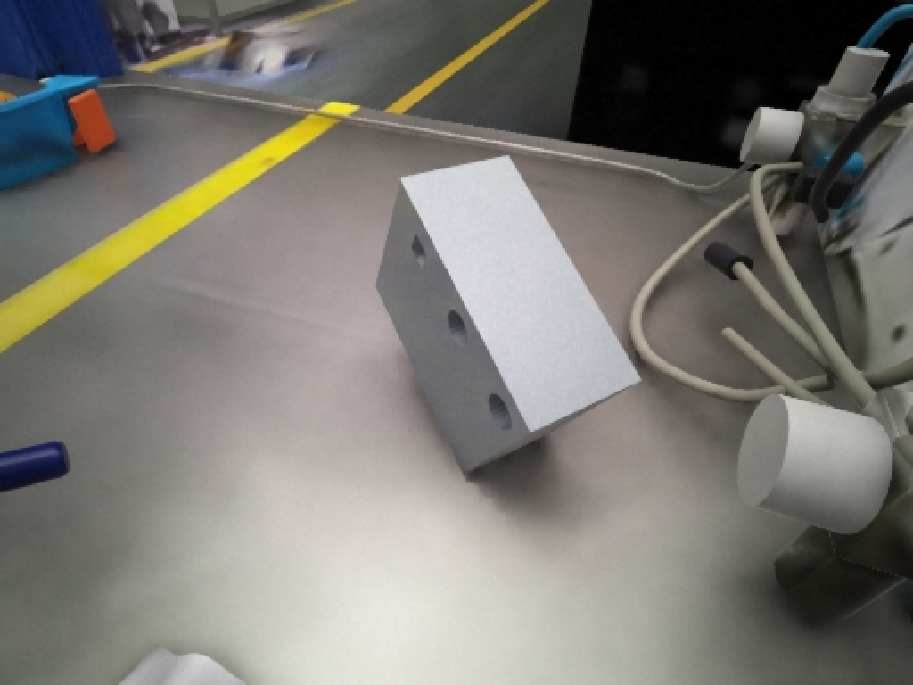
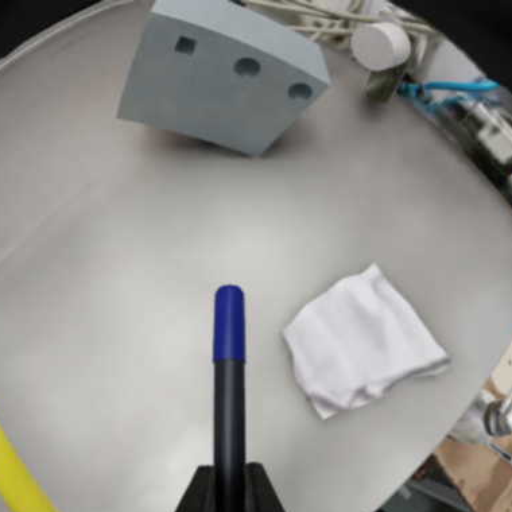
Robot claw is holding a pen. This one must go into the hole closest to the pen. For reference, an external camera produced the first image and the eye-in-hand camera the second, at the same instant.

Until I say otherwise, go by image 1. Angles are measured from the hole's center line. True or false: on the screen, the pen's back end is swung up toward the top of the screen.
True

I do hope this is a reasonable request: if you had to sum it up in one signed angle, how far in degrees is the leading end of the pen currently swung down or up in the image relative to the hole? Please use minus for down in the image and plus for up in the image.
-7°

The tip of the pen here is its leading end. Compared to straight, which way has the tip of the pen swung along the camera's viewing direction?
Away from the camera

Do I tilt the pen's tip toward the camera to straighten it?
Yes.

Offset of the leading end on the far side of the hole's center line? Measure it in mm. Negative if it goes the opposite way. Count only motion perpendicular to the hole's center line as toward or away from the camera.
7.0

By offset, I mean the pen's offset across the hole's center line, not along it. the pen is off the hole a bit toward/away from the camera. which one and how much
away, 7.0 mm
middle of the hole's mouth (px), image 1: (457, 328)
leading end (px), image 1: (66, 457)
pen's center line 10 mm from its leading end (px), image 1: (24, 467)
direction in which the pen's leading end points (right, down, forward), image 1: [0.84, -0.18, 0.52]
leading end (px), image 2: (229, 290)
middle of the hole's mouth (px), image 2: (247, 67)
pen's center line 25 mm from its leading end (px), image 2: (229, 354)
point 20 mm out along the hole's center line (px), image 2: (247, 87)
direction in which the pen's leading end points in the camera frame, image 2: [-0.01, -0.93, 0.37]
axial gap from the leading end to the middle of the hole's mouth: 133.6 mm
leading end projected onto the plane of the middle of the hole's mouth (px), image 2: (235, 72)
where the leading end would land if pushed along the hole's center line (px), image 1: (449, 325)

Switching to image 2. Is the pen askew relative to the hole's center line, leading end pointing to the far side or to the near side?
far side

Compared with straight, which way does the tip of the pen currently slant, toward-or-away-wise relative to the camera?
Away from the camera

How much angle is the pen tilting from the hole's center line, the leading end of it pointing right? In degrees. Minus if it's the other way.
-1

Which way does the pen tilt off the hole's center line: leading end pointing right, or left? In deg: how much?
1 degree left

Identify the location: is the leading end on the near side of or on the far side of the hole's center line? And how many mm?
3.3 mm to the far side

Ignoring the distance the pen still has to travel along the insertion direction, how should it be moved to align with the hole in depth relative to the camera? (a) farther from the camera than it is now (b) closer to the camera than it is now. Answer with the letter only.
b
